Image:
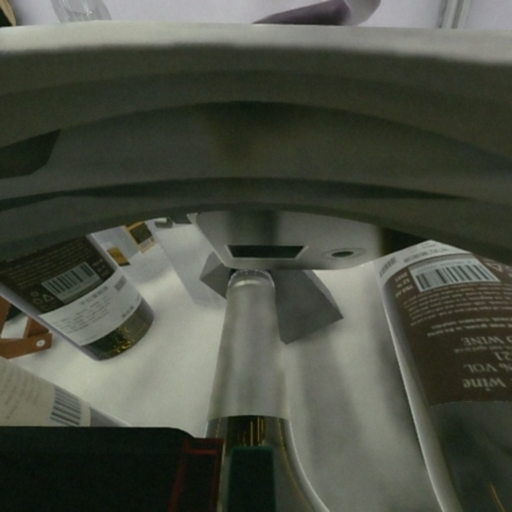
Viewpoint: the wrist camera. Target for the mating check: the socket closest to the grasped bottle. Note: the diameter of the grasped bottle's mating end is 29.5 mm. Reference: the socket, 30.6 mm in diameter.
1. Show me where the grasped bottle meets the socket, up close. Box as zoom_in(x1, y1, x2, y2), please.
zoom_in(140, 180, 380, 420)
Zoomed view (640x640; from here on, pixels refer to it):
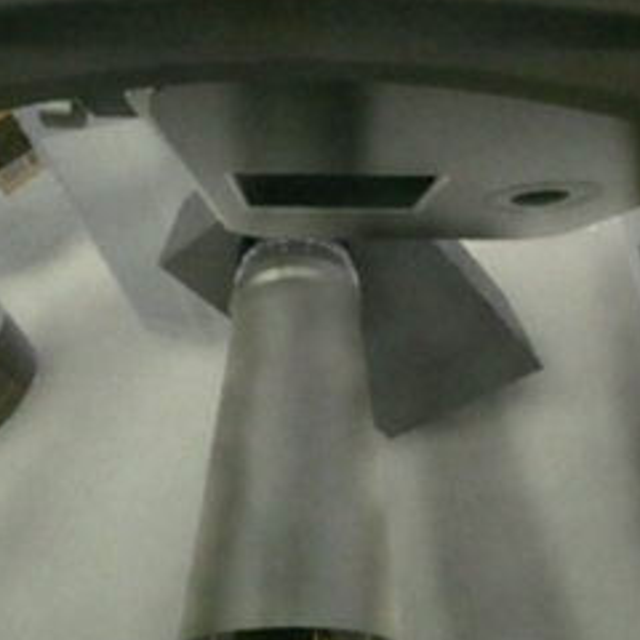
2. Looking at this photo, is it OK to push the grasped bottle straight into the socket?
Not yet. Swing the grasped bottle's back end 6 deg closer to the camera, pivoting on its leading end. Then slide it straight in.
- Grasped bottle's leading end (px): (297, 270)
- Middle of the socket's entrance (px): (296, 263)
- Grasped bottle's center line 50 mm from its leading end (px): (293, 498)
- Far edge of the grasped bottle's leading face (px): (297, 306)
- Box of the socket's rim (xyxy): [234, 213, 356, 307]
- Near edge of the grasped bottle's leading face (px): (297, 229)
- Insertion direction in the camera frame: [-0.02, -0.53, 0.85]
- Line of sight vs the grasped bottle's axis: 46 deg
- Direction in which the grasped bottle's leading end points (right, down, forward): [-0.01, -0.61, 0.79]
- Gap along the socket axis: 3 mm
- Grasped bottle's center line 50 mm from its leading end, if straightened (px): (296, 484)
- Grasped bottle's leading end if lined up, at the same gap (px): (296, 271)
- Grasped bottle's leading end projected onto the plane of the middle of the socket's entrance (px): (297, 263)
